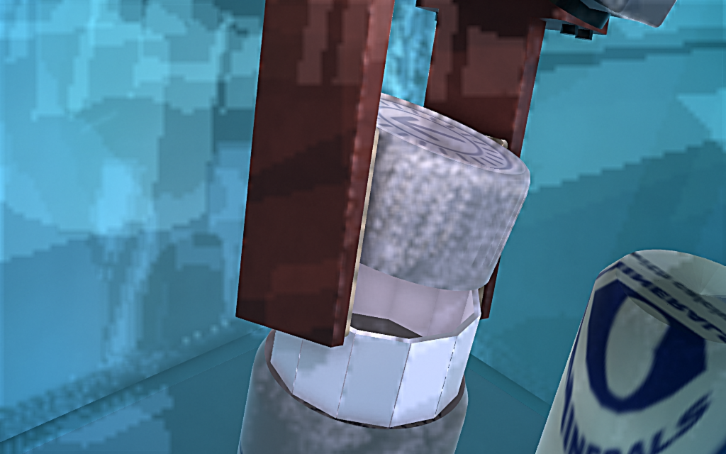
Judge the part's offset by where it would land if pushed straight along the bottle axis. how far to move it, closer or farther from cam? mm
closer, 7.1 mm
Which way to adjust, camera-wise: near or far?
Near.
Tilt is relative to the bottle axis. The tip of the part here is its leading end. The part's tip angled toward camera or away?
toward
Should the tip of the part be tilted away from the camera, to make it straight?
Yes
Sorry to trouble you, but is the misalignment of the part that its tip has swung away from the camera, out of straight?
No
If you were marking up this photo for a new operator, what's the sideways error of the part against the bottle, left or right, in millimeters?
Left, 2.3 mm
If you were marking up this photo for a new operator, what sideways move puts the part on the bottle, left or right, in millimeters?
Right, 2.3 mm
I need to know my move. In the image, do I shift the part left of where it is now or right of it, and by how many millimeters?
Right of it, 2.3 mm
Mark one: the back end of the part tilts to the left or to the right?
right
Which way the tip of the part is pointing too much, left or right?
It points too much to the left.
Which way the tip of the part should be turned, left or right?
It should be turned to the right.
